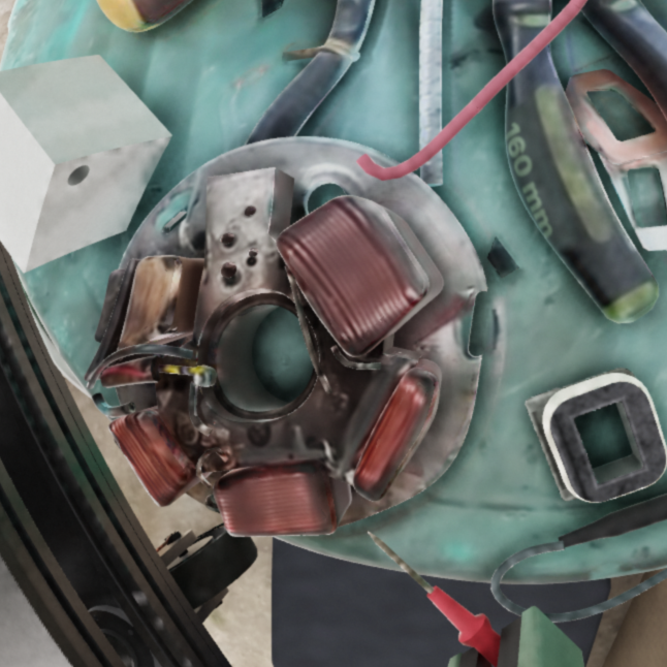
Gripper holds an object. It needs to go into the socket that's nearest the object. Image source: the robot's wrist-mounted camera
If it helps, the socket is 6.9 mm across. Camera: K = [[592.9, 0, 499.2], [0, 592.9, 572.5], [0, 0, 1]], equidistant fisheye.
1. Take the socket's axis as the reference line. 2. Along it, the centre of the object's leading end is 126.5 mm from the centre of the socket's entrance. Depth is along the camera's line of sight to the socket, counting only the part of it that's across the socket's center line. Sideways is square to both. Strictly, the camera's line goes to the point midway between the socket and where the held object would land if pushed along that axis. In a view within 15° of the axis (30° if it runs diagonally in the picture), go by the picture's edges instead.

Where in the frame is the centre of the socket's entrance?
(78, 175)
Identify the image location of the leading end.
(366, 530)
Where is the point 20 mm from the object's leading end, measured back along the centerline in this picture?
(421, 581)
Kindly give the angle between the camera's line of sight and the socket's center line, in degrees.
54
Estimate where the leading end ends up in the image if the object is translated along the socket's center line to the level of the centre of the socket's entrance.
(78, 192)
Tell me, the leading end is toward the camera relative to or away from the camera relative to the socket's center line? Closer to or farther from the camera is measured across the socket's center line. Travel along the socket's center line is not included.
away
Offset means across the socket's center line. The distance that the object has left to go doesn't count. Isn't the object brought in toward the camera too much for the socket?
No
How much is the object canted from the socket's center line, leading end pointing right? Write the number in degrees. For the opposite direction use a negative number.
-5
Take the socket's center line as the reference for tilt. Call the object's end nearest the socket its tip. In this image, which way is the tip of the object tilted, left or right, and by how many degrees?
Left, 5 degrees
